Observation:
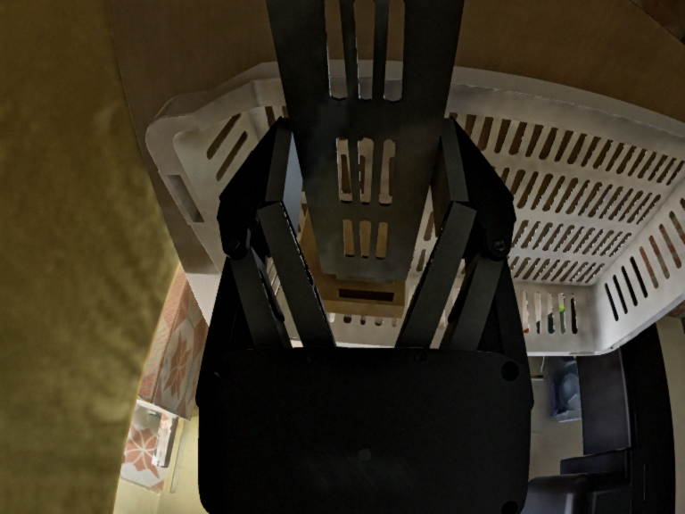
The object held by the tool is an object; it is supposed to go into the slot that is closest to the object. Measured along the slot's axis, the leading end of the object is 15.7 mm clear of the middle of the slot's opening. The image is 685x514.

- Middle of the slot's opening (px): [365, 295]
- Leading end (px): [365, 277]
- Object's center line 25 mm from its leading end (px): [365, 260]
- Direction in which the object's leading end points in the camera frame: [0.05, 0.48, 0.88]
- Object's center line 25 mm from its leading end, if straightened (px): [365, 257]
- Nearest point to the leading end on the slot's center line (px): [366, 284]
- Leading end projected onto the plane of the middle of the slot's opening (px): [365, 288]

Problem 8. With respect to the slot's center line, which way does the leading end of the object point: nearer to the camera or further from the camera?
Further

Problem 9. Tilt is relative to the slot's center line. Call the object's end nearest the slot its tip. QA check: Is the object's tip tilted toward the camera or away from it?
The tip is tilted 5° away from the camera.

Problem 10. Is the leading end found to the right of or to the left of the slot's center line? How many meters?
0.000 m

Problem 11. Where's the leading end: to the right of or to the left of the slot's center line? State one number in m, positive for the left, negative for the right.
0.000

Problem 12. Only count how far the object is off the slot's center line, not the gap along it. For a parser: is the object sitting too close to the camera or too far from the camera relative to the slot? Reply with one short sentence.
It is too far from the camera.
